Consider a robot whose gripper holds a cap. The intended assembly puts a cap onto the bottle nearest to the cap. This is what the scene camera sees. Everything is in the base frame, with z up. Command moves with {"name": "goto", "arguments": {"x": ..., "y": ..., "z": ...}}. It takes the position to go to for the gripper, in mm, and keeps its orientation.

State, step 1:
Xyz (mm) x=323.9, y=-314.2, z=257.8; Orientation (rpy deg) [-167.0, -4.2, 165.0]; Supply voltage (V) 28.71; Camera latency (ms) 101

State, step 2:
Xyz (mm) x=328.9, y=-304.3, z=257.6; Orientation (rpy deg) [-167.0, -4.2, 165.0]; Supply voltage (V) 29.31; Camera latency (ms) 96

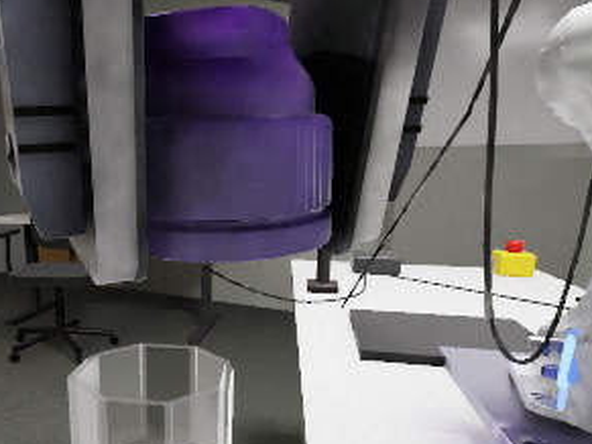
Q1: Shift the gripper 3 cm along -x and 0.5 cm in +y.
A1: {"name": "goto", "arguments": {"x": 298.9, "y": -299.3, "z": 257.6}}
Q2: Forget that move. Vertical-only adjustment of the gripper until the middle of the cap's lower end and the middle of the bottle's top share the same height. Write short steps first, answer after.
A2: Now at x=328.9, y=-304.3, z=257.6
Move by x=0.0, y=0.0, z=-21.6
x: 328.9 + 0.0 = 328.9
y: -304.3 + 0.0 = -304.3
z: 257.6 - 21.6 = 236.0
Answer: {"name": "goto", "arguments": {"x": 328.9, "y": -304.3, "z": 236.0}}
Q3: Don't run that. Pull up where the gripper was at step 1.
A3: x=323.9, y=-314.2, z=257.8
